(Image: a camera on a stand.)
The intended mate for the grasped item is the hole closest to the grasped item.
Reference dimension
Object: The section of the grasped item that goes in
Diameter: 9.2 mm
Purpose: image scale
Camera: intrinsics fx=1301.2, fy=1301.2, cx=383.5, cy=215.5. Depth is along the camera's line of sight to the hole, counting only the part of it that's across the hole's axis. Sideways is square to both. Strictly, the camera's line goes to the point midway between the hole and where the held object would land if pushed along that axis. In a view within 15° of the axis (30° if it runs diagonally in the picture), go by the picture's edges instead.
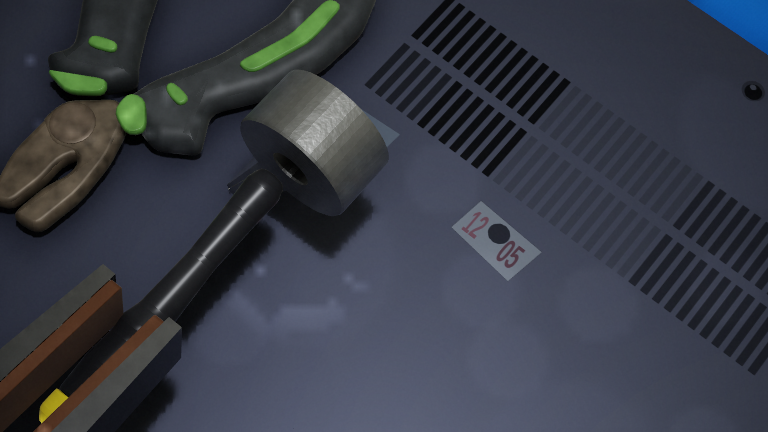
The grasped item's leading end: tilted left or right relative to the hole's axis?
Left

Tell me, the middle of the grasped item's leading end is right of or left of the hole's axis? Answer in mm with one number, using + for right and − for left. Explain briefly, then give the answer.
Leading end at [274, 174], hole at [290, 169]
Gap along the axis ≈ 2.5 mm
Pushed straight in, it lands at [281, 167]
Its miss has a component of 7.3 px left
Scale that way ≈ 4.25 px/mm
Offset = 7.3 / 4.25 = 1.7 mm
Answer: -1.7

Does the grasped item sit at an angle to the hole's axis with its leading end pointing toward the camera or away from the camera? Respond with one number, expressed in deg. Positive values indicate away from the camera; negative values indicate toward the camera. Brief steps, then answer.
Leading end at [274, 174]
30 mm back along its center line: [192, 271]
If it were straight, that would be at [188, 266]
The difference has a component of 2.3 px away from the camera
At about 0.85 px/mm, that's 2.3 / 0.85 = 2.7 mm
Its tail end leans asin(2.7 / 30) = 5° that way, so its leading end points toward the camera
Answer: -5

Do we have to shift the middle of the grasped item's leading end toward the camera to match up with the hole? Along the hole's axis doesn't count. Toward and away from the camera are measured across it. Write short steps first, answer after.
Leading end at [274, 174], hole at [290, 169]
Gap along the axis ≈ 2.5 mm
Pushed straight in, it lands at [281, 167]
Its miss has a component of 4.8 px away from the camera
Scale that way ≈ 1.25 px/mm
Offset = 4.8 / 1.25 = 3.8 mm
Answer: Yes

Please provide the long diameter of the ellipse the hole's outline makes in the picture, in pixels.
46 px

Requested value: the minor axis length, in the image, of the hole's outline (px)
14 px

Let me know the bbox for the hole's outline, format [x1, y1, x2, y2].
[273, 152, 307, 185]

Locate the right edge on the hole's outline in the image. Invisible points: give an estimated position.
[307, 184]

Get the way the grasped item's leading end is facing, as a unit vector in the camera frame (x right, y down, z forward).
[0.62, -0.75, 0.23]

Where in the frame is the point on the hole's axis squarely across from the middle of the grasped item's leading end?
[283, 176]
